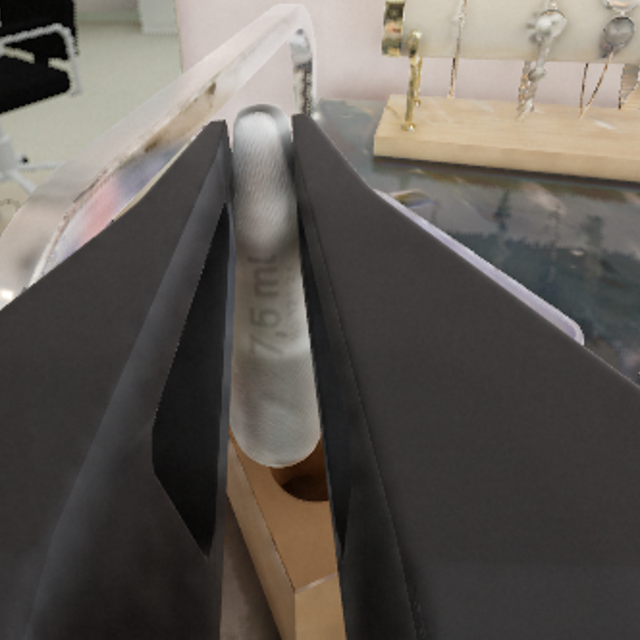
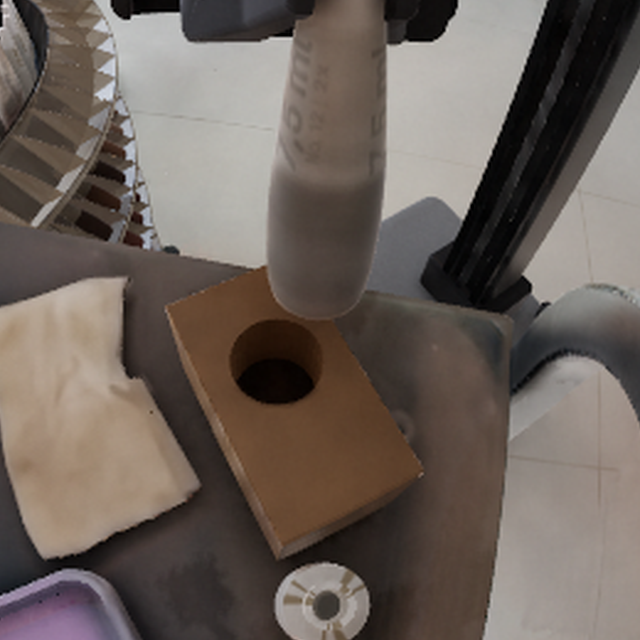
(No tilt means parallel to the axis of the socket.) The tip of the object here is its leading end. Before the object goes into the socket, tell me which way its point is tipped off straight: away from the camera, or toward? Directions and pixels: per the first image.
Away
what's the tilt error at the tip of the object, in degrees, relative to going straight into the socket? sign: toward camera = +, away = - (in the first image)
-7°
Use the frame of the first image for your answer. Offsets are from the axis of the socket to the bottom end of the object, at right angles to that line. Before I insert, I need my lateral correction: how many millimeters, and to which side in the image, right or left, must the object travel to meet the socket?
8.8 mm, right
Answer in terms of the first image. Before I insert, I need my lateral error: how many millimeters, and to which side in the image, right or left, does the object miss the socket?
8.8 mm, left
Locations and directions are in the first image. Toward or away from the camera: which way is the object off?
Toward the camera
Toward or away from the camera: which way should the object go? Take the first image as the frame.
Away from the camera
